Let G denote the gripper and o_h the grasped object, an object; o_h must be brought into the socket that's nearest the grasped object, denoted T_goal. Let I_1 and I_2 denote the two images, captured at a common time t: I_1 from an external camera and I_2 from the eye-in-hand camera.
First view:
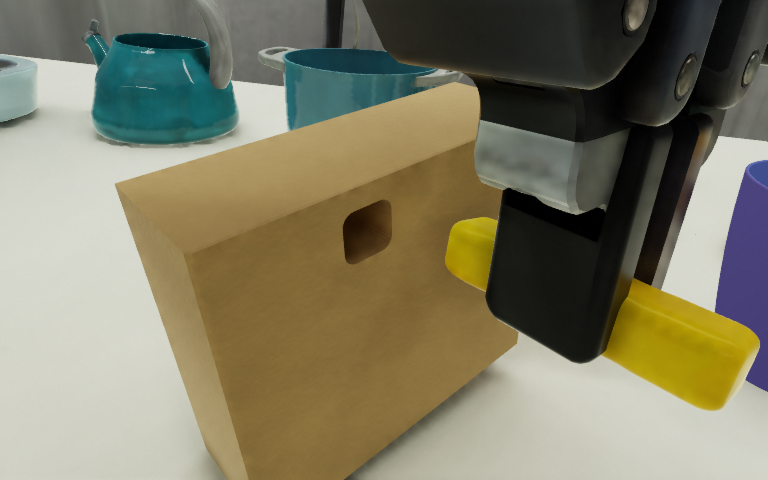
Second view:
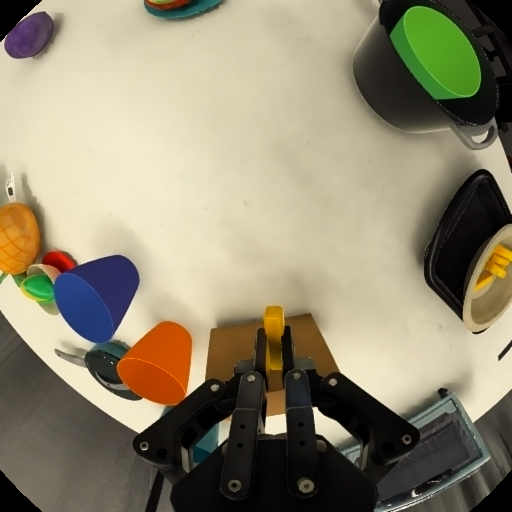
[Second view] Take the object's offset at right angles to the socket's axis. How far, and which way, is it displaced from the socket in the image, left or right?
8.6 mm left

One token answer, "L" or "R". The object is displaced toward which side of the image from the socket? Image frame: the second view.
L

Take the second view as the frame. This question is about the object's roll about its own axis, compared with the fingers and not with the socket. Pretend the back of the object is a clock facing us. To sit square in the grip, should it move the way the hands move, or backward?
It should move backward, 5°.

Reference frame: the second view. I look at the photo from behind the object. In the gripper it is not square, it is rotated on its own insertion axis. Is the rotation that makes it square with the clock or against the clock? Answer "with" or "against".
against

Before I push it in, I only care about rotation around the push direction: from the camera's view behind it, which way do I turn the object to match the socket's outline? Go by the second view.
Counterclockwise

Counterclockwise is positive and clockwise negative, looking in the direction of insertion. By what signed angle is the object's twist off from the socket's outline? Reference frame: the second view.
-14°

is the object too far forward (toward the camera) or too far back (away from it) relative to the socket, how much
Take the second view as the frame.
too far forward, 4.0 mm

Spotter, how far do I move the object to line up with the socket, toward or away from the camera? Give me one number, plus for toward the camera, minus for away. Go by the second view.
-4.0 mm

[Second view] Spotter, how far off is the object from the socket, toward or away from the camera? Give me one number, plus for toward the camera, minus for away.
+4.0 mm

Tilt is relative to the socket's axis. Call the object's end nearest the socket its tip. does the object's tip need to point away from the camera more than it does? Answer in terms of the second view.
no
